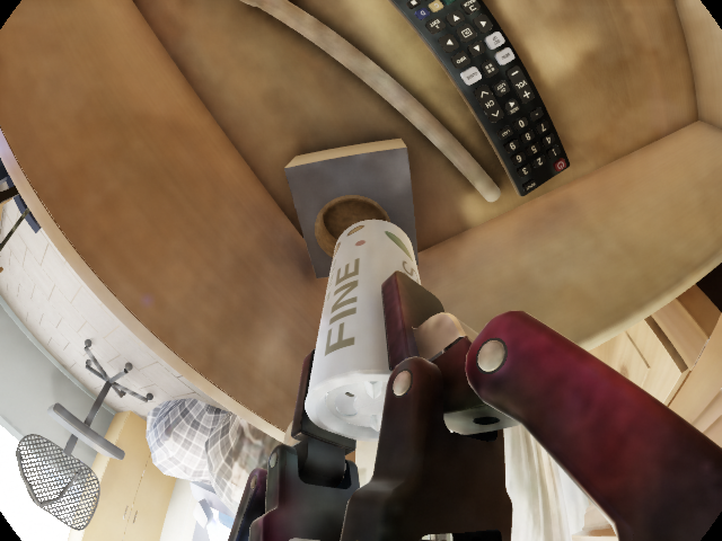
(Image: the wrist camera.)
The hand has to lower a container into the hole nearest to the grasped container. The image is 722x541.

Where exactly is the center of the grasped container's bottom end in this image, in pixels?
[373, 253]
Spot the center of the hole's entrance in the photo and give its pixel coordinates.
[353, 231]
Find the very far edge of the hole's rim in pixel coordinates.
[352, 260]
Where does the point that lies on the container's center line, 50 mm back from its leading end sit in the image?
[374, 319]
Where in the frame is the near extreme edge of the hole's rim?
[353, 198]
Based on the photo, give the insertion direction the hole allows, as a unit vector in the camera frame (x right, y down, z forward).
[0.02, -0.57, 0.82]
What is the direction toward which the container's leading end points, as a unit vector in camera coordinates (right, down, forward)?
[0.03, -0.55, 0.84]
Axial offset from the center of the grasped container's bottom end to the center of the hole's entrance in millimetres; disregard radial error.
23.0 mm
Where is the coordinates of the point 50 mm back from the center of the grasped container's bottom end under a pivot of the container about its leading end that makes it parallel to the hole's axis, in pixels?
[375, 321]
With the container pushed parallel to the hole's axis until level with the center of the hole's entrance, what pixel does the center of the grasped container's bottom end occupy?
[373, 233]
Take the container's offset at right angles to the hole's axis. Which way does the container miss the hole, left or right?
right
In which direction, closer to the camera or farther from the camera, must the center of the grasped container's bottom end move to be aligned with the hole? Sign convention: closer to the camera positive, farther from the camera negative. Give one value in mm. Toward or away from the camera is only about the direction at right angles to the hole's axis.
1.0
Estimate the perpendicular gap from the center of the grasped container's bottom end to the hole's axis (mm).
11.8 mm
